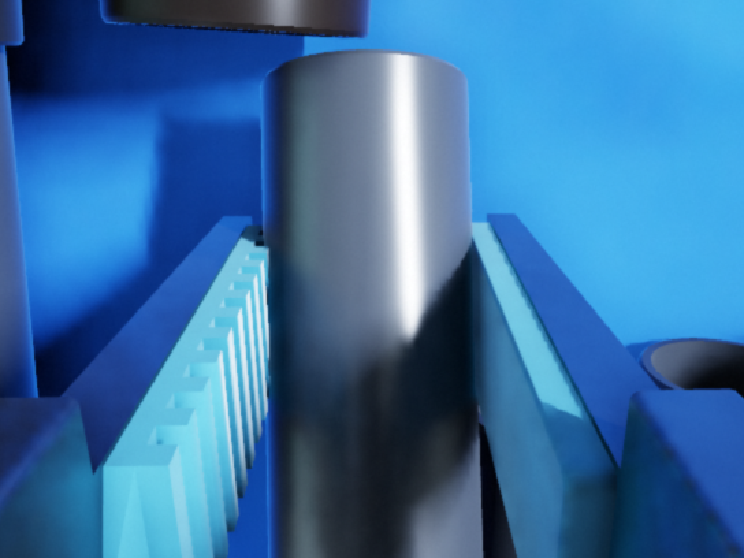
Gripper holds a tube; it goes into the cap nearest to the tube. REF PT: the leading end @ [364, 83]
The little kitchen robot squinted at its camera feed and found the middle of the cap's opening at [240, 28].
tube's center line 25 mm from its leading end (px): [369, 288]
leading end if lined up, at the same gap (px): [240, 77]
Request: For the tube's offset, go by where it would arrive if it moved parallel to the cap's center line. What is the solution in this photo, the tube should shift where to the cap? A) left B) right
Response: A
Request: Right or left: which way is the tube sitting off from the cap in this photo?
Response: right
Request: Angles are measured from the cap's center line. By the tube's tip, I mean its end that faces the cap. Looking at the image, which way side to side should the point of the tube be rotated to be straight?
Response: Right
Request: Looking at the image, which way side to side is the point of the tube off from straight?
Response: Left
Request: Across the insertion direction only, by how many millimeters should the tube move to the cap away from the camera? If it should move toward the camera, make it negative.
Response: -2.4 mm
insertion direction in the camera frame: [0.06, -0.96, -0.27]
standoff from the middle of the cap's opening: 5.4 mm
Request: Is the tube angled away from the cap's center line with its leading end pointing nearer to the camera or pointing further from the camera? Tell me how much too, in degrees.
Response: further, 19°
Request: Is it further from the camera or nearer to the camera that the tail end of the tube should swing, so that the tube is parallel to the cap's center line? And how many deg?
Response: further, 19°
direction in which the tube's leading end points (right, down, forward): [-0.03, -1.00, 0.05]
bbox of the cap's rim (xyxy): [119, 19, 351, 36]
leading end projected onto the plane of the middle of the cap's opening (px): [366, 37]
